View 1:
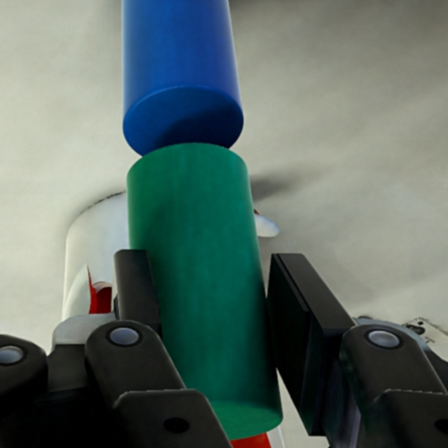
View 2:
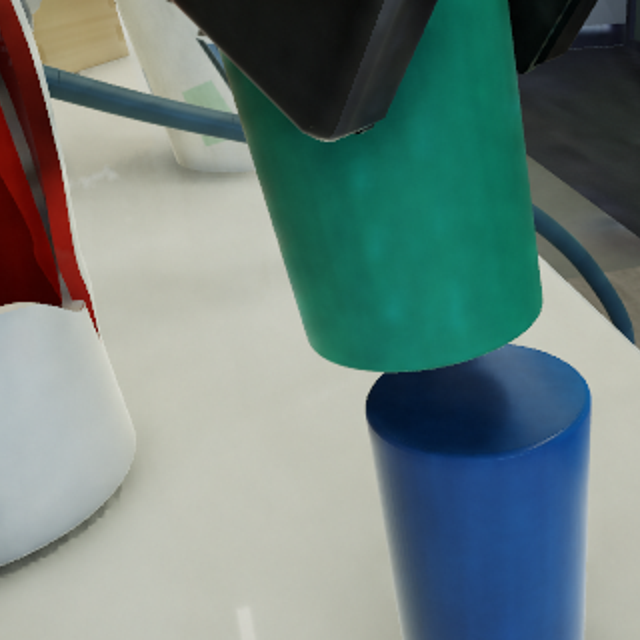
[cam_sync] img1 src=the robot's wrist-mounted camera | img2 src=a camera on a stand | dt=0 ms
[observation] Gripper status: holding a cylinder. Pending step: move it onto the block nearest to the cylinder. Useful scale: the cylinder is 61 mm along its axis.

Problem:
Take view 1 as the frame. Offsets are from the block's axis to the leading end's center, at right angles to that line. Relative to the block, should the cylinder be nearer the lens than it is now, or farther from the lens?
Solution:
Nearer
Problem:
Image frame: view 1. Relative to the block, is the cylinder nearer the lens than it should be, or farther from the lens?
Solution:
Farther
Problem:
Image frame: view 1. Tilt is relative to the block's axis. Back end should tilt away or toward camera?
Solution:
toward
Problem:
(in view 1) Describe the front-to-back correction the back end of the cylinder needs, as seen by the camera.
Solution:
Leaning toward the camera
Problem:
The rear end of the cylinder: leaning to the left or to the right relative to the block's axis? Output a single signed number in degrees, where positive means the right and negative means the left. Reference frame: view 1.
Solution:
1
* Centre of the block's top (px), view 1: x=182, y=129
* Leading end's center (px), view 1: x=186, y=176
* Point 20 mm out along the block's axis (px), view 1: x=187, y=193
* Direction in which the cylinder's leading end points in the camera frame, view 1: [-0.01, -0.86, 0.51]
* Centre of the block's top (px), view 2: x=479, y=392
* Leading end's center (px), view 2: x=427, y=317
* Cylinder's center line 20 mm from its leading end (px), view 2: x=393, y=153
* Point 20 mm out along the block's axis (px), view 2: x=469, y=245
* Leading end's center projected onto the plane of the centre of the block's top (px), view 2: x=434, y=384
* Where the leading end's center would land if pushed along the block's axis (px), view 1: x=184, y=146
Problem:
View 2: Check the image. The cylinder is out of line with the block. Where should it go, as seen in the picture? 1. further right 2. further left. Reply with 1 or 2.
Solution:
1
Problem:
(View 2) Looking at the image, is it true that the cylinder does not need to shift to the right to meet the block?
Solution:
No
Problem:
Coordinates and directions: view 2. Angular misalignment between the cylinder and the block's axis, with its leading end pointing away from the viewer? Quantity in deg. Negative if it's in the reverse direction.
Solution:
-1
